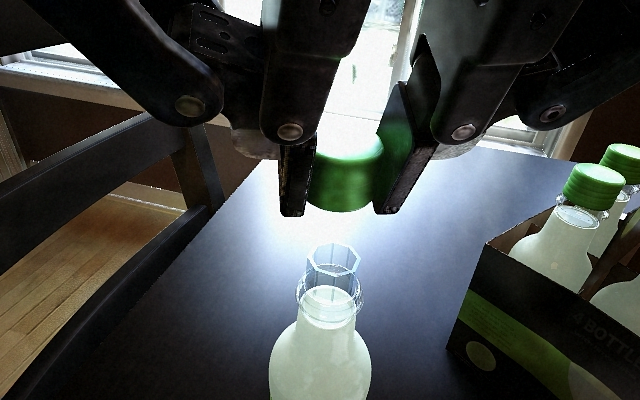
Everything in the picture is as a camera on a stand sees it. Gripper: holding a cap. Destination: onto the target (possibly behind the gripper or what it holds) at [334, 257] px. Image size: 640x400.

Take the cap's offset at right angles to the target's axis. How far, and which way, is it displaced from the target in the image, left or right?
2.3 mm left
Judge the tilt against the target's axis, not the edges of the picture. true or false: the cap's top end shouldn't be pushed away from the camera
false
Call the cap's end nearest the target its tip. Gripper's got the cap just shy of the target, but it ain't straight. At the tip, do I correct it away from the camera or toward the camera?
Toward
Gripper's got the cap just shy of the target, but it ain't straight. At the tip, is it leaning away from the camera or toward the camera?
Away
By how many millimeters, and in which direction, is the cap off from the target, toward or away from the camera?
4.9 mm toward the camera
